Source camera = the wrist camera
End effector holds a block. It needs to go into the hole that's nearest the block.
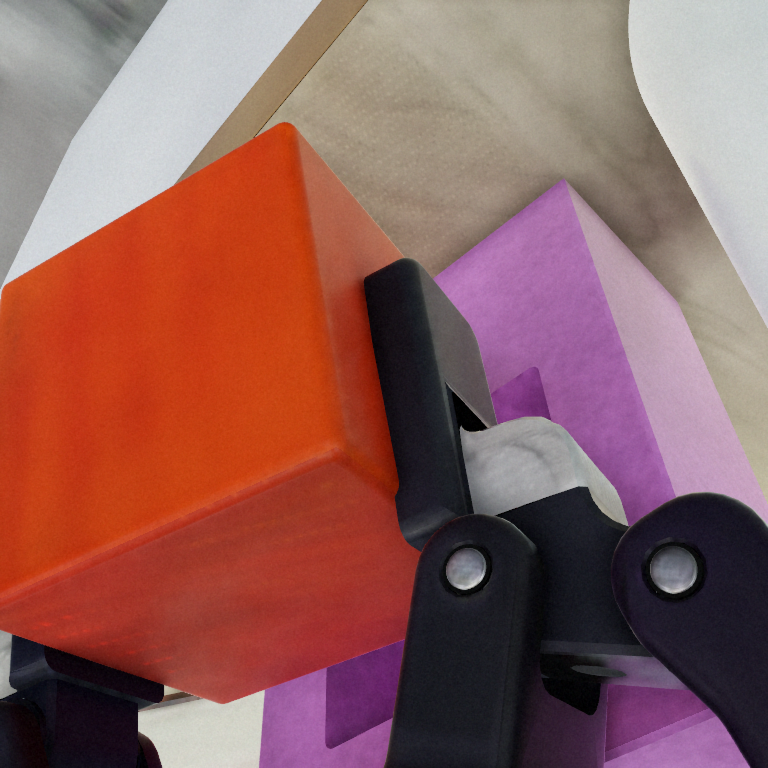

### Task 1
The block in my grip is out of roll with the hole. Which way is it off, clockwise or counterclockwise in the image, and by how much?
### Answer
Clockwise, by 2°.
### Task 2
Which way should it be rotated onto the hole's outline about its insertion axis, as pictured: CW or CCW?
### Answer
CCW
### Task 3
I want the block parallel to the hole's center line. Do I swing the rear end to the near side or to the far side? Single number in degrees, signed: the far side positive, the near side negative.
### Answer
19
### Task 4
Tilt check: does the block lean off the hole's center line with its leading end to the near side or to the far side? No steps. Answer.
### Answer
far side
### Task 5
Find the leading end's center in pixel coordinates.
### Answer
(346, 501)
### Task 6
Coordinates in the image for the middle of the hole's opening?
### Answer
(437, 546)
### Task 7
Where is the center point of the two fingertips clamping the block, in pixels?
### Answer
(241, 370)
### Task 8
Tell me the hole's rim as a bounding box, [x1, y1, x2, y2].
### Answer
[324, 361, 599, 752]
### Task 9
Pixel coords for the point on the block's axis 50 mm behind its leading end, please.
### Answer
(132, 353)
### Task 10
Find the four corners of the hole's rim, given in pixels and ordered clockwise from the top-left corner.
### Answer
(329, 501), (538, 361), (599, 614), (324, 752)
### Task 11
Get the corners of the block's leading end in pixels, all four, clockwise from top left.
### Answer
(211, 429), (456, 313), (530, 600), (224, 707)
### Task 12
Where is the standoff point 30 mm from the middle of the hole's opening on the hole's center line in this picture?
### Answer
(312, 462)
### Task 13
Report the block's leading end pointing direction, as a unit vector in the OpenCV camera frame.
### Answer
[0.49, 0.45, 0.75]
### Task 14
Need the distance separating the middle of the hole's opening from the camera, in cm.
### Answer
16.3 cm
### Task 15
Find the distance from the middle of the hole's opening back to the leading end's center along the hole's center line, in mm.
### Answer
21.1 mm
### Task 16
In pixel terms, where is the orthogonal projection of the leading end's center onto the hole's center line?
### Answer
(352, 489)
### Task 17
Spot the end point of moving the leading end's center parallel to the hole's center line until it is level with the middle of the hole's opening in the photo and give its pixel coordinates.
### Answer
(432, 558)
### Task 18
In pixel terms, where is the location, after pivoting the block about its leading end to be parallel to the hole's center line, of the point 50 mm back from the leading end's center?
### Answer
(84, 327)
